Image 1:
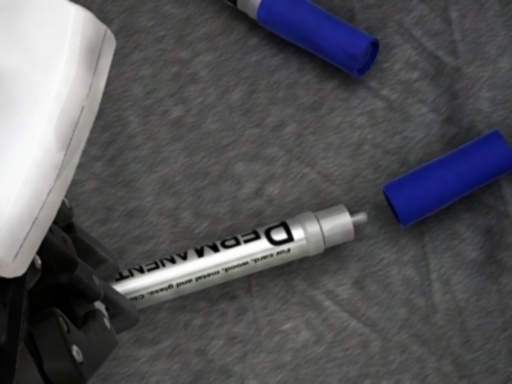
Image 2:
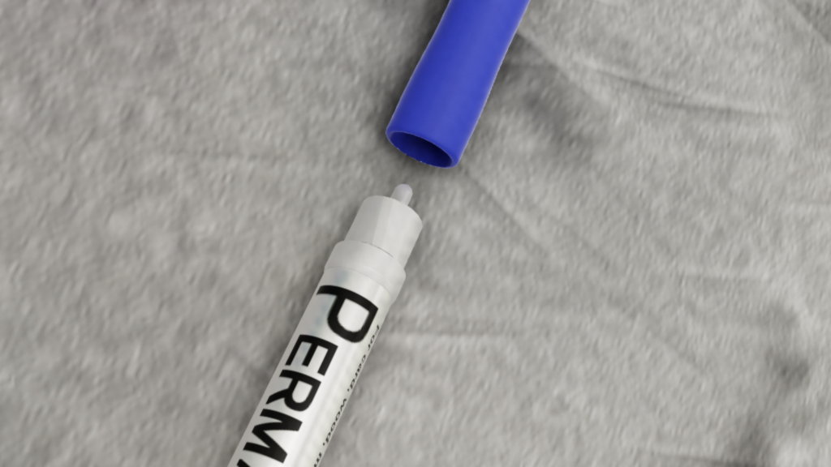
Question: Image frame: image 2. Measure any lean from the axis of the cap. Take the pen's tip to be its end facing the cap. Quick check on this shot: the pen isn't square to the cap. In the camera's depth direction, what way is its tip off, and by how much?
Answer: Away from the camera, 15°
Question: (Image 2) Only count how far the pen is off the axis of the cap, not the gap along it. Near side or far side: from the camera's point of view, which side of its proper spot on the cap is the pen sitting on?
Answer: Near side
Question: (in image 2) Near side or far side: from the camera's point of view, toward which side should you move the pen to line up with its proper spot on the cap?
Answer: Far side
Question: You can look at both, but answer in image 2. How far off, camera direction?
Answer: 2.8 mm too close to the camera.
